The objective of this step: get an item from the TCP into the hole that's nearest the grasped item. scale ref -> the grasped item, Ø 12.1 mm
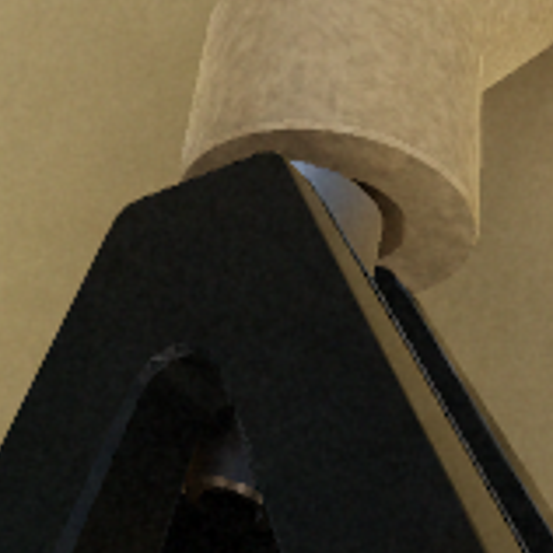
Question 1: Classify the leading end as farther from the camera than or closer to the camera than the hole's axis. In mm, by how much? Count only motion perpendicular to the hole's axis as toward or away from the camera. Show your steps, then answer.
Leading end at (305,199), hole at (323,220)
Gap along the axis ≈ 2.7 mm
Pushed straight in, it lands at (309,169)
Its miss has a component of 49.1 px closer to the camera
Scale that way ≈ 7.31 px/mm
Offset = 49.1 / 7.31 = 6.7 mm
Answer: closer, 6.7 mm
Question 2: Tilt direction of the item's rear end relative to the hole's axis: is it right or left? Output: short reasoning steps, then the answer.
Leading end at (305,199)
20 mm back along its center line: (241,455)
If it were straight, that would be at (273,457)
The difference has a component of 32.7 px left
At about 15.33 px/mm, that's 32.7 / 15.33 = 2.1 mm
Its rear end leans asin(2.1 / 20) = 6° that way, so its leading end points right
Answer: left
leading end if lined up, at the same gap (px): (320,250)
